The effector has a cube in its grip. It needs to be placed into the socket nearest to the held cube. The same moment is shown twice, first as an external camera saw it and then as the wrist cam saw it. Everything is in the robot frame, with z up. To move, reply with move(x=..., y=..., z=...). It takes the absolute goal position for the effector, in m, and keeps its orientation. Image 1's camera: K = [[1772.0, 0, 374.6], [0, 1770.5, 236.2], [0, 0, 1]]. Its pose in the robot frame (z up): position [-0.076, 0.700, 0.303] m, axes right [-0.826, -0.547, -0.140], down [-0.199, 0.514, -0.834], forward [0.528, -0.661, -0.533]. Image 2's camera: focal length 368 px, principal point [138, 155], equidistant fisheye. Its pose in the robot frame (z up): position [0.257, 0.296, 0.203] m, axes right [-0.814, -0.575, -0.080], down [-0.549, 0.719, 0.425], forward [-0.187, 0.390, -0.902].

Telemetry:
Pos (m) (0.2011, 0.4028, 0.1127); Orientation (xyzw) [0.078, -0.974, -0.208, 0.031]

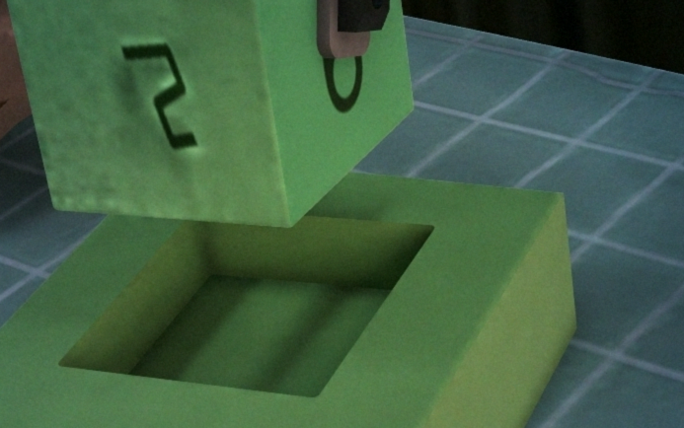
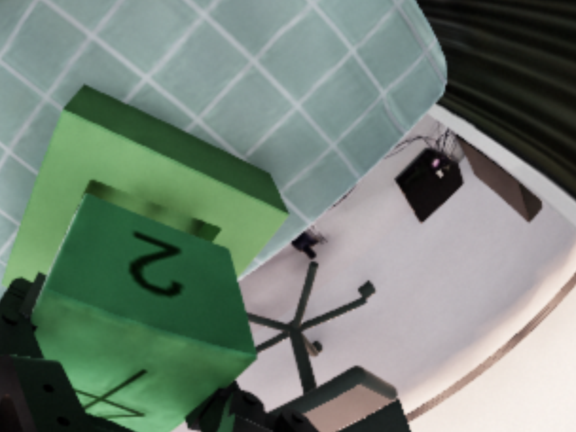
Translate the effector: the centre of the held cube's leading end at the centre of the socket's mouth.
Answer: move(x=0.1952, y=0.4150, z=0.0797)
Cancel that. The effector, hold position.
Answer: move(x=0.2011, y=0.4028, z=0.1127)
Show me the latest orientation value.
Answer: [0.078, -0.974, -0.208, 0.031]
